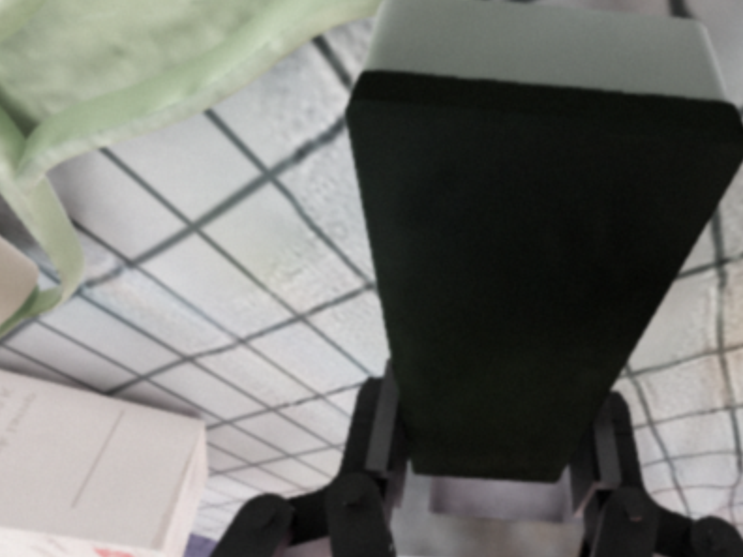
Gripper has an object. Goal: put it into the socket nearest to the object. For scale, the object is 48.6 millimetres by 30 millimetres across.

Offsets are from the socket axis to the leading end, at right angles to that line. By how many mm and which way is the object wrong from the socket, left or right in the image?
9.3 mm left

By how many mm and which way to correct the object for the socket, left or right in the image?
9.3 mm right

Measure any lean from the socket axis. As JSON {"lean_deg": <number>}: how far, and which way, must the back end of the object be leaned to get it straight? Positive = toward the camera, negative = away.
{"lean_deg": -2}

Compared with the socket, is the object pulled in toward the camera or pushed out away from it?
Pushed out

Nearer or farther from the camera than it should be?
farther
